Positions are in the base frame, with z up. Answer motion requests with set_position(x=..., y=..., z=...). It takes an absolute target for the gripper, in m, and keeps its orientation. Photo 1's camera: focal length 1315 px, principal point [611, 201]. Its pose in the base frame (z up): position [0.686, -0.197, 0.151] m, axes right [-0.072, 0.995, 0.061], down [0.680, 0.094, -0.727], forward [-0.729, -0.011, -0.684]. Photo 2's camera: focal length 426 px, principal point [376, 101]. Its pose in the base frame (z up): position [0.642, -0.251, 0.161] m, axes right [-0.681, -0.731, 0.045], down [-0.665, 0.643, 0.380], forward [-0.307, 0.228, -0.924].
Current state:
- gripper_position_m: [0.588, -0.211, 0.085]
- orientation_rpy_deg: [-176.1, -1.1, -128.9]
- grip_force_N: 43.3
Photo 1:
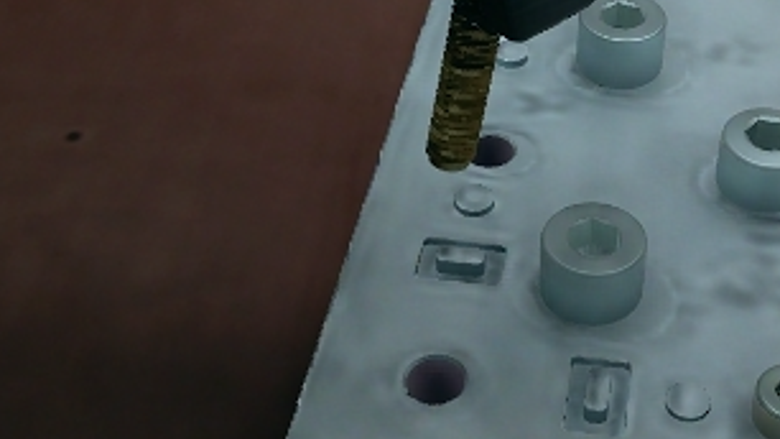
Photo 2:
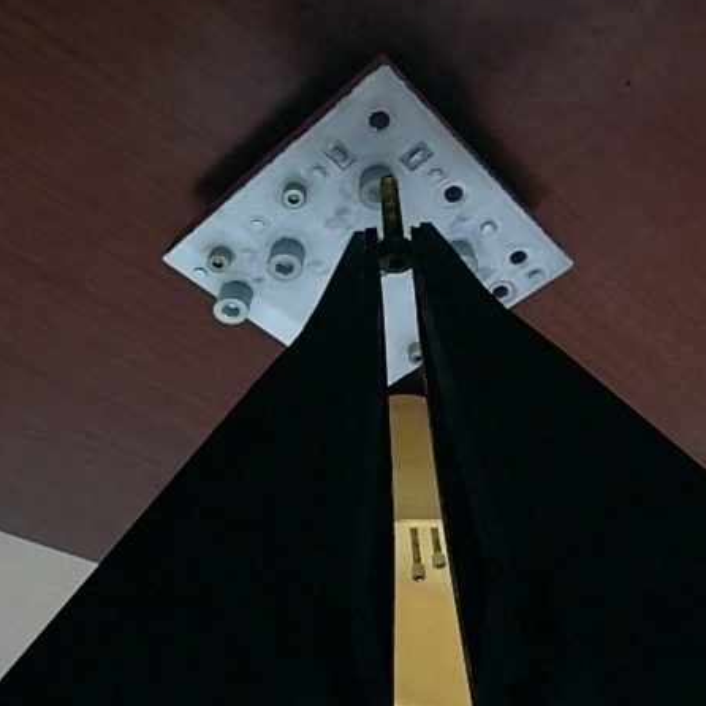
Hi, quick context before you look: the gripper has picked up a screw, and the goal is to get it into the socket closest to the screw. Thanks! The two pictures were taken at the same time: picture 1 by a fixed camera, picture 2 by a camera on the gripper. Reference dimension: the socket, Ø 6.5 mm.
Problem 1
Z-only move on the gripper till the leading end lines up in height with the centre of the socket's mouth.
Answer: set_position(x=0.588, y=-0.211, z=0.055)

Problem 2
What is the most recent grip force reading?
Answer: 43.3 N
